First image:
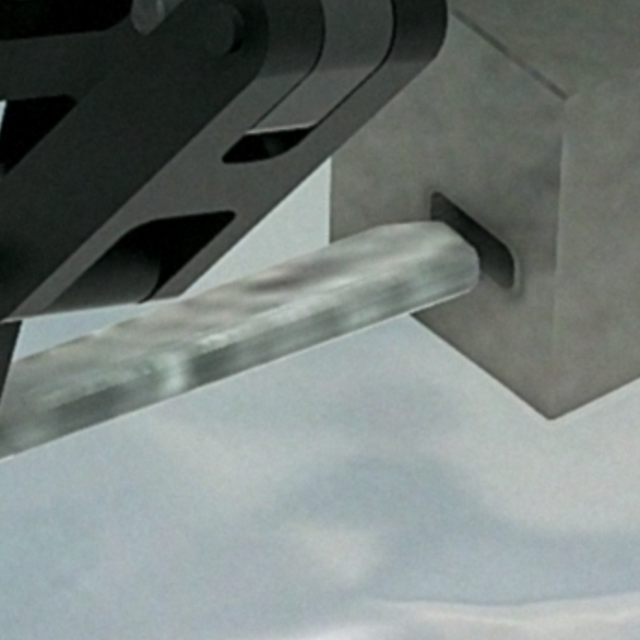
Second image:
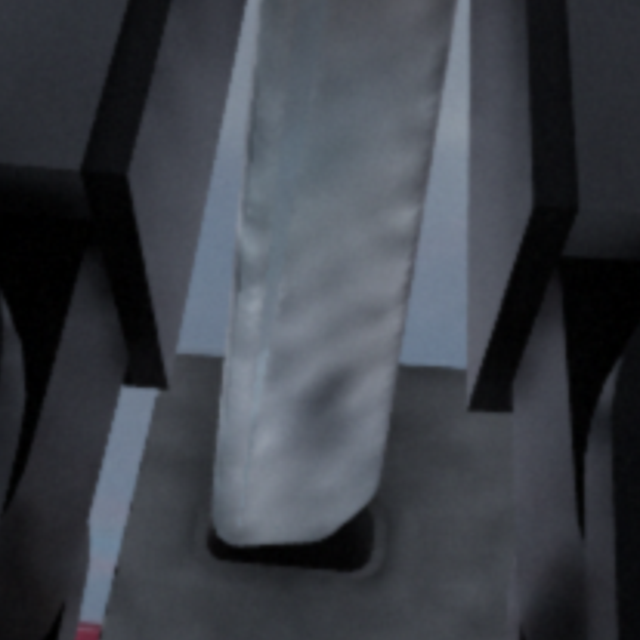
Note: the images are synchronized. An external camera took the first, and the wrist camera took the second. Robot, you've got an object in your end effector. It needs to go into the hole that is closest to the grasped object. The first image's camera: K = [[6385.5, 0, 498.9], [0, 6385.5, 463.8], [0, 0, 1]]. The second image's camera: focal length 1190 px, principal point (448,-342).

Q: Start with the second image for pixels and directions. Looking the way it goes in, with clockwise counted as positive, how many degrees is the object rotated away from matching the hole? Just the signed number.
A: -15
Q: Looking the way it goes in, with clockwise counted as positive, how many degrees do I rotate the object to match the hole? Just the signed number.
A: +15
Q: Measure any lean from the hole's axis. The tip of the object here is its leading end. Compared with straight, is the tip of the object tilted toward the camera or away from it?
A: The tip is tilted 4° away from the camera.
